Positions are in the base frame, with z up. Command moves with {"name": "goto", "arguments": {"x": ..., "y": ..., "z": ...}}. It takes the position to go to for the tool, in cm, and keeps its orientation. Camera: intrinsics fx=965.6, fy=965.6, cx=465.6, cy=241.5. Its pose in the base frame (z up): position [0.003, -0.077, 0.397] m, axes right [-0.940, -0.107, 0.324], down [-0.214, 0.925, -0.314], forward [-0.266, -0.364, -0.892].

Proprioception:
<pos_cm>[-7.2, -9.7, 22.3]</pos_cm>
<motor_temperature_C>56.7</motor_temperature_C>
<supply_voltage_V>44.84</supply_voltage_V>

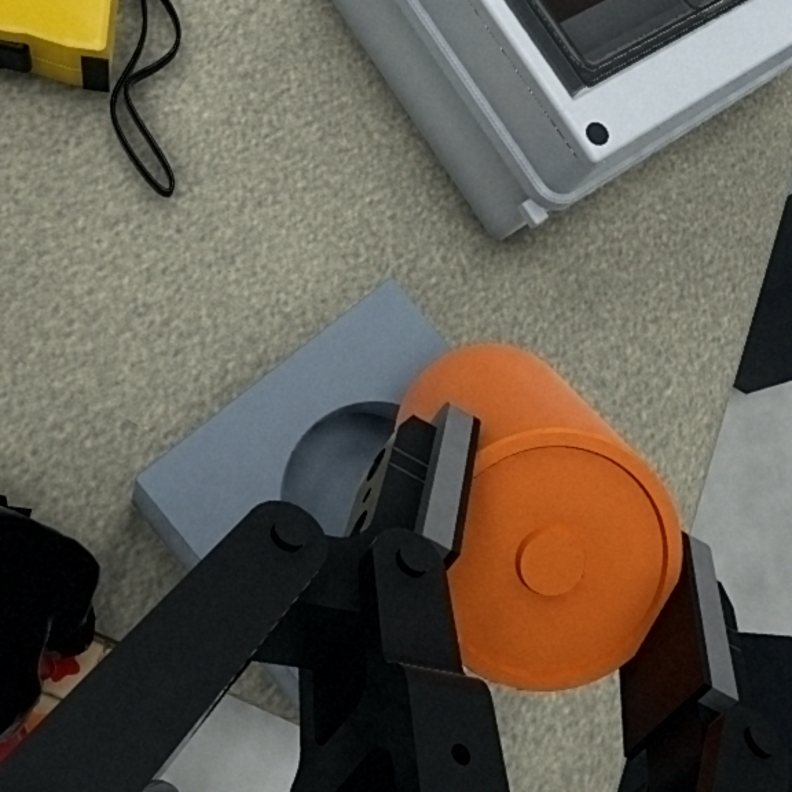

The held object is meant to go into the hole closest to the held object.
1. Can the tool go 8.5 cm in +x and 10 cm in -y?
{"name": "goto", "arguments": {"x": 1.3, "y": -19.7, "z": 22.3}}
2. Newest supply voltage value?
44.84 V
